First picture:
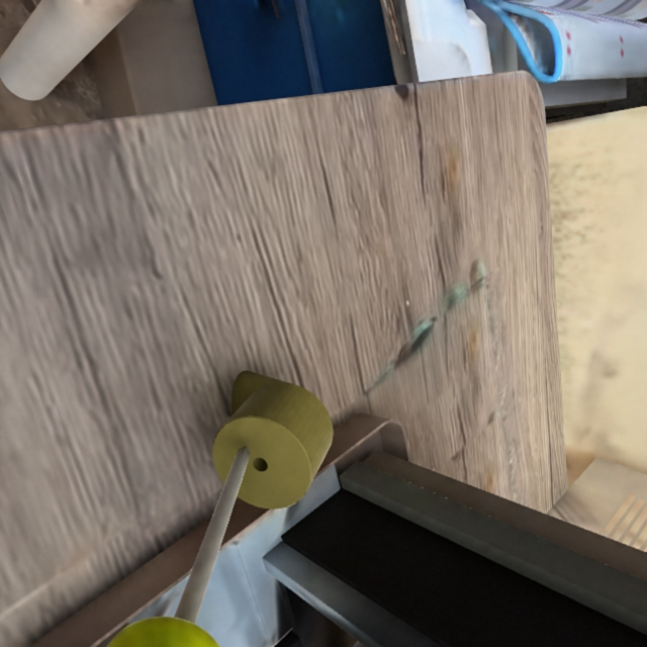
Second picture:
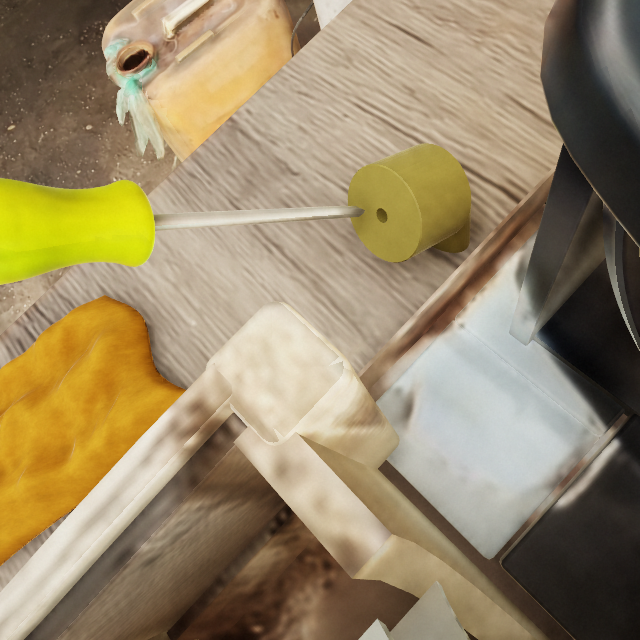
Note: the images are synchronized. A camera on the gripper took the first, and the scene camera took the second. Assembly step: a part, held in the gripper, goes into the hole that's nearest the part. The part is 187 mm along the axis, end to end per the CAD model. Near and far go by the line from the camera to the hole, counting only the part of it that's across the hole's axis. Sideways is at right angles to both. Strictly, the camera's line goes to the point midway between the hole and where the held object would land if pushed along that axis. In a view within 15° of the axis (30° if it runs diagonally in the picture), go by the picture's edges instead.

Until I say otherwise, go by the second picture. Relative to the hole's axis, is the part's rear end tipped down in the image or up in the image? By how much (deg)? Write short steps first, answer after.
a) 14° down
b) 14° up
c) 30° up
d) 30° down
Leading end at (363, 210)
50 mm back along its center line: (268, 216)
If it were straight, that would be at (266, 255)
The difference has a component of 34.1 px up in the image
At about 2.82 px/mm, that's 34.1 / 2.82 = 12.1 mm
Its rear end leans asin(12.1 / 50) = 14° that way, so its leading end points down in the image
=> b
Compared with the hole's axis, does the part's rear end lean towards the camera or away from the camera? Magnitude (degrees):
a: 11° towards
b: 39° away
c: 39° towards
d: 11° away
a
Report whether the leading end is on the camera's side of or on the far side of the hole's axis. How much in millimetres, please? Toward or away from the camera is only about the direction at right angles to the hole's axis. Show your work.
The second picture: leading end at (363, 210), hole at (381, 215)
The first picture: leading end at (245, 446), hole at (260, 464)
Let g be the gap along the axis, d the offset away from the second picture's camera, and s the offset downward in the second picture
s ≈ -4.8 mm
In the second picture it looks 5.9 mm out along the axis: 0.76 g + 0.65 d + 0.01 s = 5.9
In the first picture it looks -8.3 mm across the axis (right is positive): -0.99 d + 0.11 s = -8.3
Solving: g = 1.1 mm, d = 7.9 mm
=> 7.9 mm to the far side
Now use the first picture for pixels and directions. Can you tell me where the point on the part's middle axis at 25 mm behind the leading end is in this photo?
(234, 479)
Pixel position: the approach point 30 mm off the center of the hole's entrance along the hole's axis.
(224, 515)
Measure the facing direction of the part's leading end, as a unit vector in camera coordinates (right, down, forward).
[0.01, -0.20, 0.98]
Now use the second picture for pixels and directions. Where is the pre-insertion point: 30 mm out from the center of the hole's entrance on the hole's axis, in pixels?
(326, 242)
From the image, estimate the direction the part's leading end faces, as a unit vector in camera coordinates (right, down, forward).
[0.72, -0.17, 0.67]
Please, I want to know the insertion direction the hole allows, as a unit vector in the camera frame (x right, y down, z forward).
[0.76, -0.43, 0.49]
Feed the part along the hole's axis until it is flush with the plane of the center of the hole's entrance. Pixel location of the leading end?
(365, 209)
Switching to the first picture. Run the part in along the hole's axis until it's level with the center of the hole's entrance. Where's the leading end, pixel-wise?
(247, 445)
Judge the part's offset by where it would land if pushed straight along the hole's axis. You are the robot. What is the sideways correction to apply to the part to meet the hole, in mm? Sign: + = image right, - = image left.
+8.4 mm
